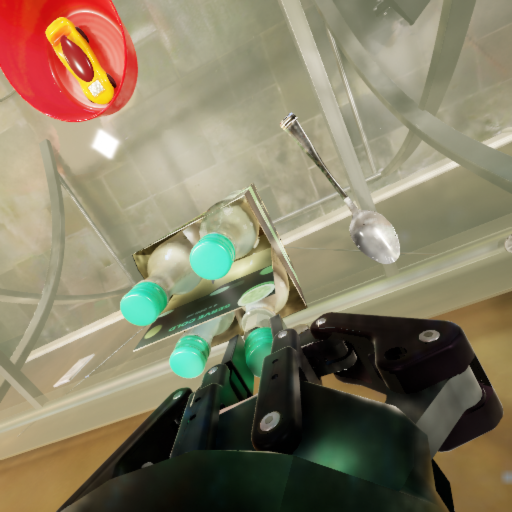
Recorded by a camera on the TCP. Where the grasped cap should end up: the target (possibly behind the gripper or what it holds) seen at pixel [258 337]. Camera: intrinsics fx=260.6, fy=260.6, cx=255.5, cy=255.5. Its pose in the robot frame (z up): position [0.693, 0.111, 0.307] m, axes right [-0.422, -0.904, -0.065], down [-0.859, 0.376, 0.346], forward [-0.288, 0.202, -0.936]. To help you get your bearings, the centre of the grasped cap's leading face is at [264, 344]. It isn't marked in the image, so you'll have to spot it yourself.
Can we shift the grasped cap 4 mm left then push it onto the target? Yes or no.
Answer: No. Swing the grasped cap's rear end 9° left and 4° farther from the camera, pivoting on its leading end. Then make that move, and guide it straight on.
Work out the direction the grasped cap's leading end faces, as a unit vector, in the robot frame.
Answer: [0.00, 0.17, -0.99]
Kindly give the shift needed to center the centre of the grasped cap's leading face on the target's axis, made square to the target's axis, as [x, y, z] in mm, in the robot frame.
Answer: [2.3, 3.2, 0.0]
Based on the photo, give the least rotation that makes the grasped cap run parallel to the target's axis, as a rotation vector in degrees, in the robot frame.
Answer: [-10, 0, 0]
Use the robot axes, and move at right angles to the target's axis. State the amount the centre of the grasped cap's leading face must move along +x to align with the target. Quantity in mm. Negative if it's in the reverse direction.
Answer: 2
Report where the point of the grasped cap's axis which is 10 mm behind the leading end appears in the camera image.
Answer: [266, 354]
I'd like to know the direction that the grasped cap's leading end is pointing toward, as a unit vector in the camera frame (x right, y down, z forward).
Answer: [-0.09, -0.28, 0.96]
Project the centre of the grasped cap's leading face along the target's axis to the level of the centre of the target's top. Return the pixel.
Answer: [264, 339]
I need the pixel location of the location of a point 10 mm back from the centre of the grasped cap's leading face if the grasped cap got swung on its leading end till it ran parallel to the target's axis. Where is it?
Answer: [263, 355]
